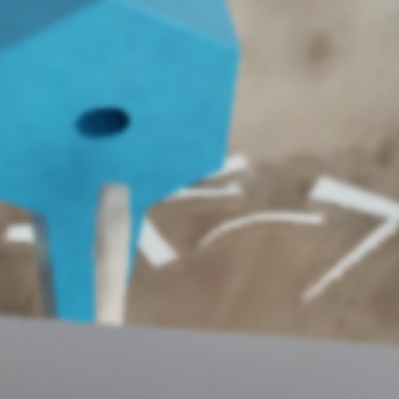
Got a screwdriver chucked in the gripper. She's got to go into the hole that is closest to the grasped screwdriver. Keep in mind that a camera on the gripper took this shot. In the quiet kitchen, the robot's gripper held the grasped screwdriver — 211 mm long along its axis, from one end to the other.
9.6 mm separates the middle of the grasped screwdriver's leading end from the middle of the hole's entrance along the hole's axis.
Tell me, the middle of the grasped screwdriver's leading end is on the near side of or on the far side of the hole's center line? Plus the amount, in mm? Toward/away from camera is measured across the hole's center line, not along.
2.1 mm to the far side
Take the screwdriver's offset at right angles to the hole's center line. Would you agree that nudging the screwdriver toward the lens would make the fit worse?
No
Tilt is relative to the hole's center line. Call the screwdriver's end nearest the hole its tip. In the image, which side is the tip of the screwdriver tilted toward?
Right
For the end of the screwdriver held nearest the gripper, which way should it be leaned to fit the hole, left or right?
right
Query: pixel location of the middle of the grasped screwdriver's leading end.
(114, 184)
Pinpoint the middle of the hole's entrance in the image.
(102, 123)
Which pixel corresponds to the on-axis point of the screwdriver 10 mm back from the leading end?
(111, 241)
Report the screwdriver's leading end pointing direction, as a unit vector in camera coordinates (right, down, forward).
[0.03, -0.85, 0.52]
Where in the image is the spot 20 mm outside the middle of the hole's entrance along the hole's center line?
(129, 229)
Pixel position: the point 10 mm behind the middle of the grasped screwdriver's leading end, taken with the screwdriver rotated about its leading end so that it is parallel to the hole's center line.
(127, 238)
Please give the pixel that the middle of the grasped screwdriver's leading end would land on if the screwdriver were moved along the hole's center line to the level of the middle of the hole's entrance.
(101, 135)
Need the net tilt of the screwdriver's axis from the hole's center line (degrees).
12
